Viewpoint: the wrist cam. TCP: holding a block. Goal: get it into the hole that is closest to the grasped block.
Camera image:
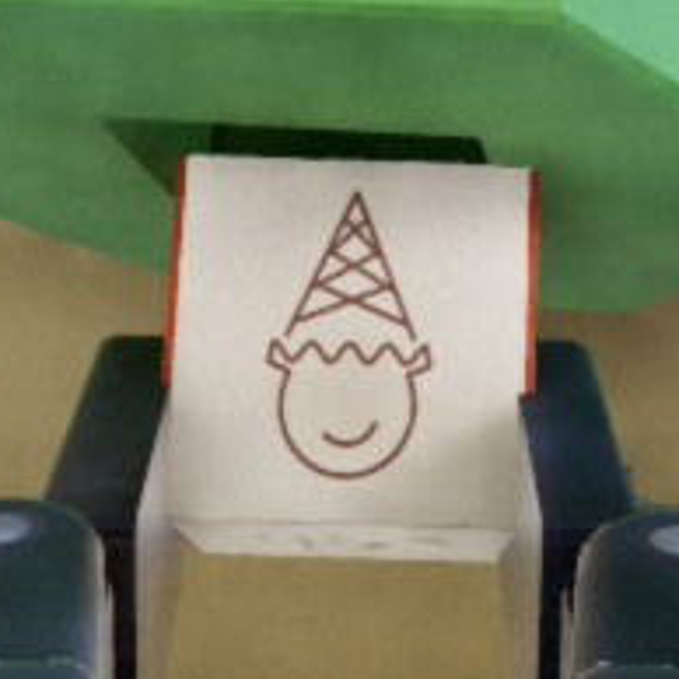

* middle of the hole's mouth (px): [324, 186]
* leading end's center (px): [364, 206]
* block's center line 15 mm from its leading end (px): [356, 385]
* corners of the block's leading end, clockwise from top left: [178, 152], [539, 164], [520, 252], [215, 242]
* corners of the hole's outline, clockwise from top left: [94, 116], [479, 137], [523, 246], [199, 225]
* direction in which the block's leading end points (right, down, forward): [0.03, -0.96, 0.28]
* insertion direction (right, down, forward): [0.10, -0.95, 0.29]
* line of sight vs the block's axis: 75°
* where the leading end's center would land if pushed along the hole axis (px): [365, 191]
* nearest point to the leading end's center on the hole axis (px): [322, 201]

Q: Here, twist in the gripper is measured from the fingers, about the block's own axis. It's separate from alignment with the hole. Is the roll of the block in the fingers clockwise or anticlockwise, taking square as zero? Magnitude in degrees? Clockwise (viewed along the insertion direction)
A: anticlockwise, 2°

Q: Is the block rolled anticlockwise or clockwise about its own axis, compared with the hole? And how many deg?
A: clockwise, 9°
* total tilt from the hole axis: 4°
